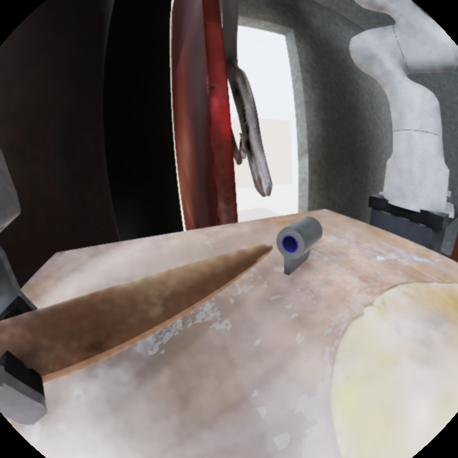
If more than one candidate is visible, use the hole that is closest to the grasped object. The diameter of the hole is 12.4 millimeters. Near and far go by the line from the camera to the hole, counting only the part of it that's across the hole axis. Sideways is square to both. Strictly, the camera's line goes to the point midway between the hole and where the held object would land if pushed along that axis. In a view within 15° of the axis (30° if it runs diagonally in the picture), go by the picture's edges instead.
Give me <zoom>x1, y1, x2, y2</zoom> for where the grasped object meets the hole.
<zoom>230, 180, 330, 280</zoom>
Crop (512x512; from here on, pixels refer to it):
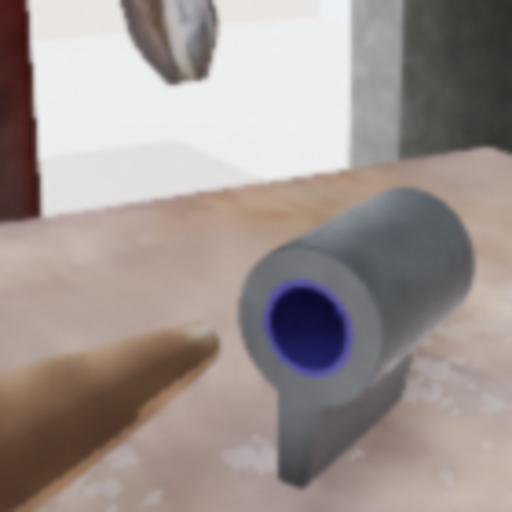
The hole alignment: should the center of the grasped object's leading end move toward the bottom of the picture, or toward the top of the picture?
down
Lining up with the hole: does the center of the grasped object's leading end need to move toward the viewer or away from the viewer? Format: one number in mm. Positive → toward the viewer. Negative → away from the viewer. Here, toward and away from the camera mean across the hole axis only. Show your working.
Leading end at (205, 341), hole at (307, 329)
Gap along the axis ≈ 17.2 mm
Pushed straight in, it lands at (273, 300)
Its miss has a component of 13.6 px away from the viewer
Scale that way ≈ 5.63 px/mm
Offset = 13.6 / 5.63 = 2.4 mm
=> 2.4
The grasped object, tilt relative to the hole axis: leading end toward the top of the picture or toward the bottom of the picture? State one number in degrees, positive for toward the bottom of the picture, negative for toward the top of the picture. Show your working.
Leading end at (205, 341)
20 mm back along its center line: (106, 392)
If it were straight, that would be at (108, 398)
The difference has a component of 5.7 px toward the top of the picture
At about 8.52 px/mm, that's 5.7 / 8.52 = 0.7 mm
Its rear end leans asin(0.7 / 20) = 2° that way, so its leading end points toward the bottom of the picture
=> 2
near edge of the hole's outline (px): (338, 309)
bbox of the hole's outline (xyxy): [270, 287, 345, 370]
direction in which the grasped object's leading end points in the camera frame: [0.72, -0.24, 0.65]
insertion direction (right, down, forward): [0.71, -0.27, 0.65]
